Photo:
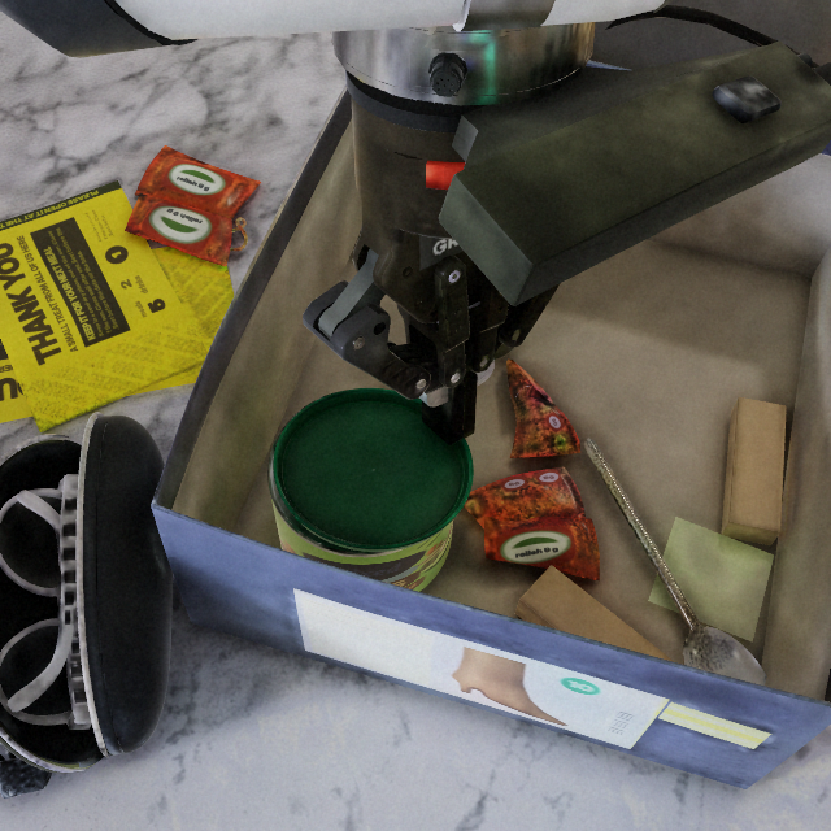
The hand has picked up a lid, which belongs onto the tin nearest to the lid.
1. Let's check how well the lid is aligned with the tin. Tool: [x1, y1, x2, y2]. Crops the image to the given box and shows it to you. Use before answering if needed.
[210, 310, 560, 660]
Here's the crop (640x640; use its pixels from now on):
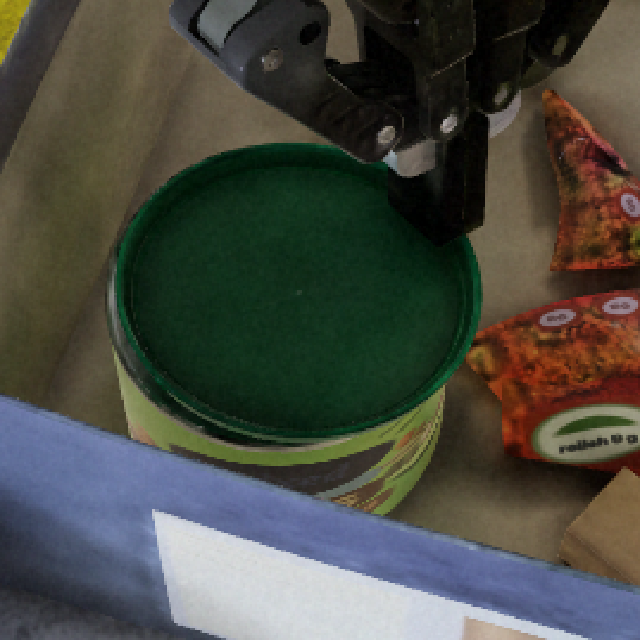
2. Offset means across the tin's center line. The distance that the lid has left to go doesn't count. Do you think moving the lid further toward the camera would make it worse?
Yes
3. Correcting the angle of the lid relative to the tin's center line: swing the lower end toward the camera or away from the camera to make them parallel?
Away
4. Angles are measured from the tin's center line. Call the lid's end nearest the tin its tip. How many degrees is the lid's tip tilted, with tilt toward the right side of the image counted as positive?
-4°
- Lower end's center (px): (298, 295)
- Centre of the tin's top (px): (279, 288)
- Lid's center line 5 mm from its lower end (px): (299, 282)
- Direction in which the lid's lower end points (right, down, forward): [-0.09, 0.63, 0.77]
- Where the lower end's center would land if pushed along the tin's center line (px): (299, 314)
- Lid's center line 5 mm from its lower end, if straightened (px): (298, 285)
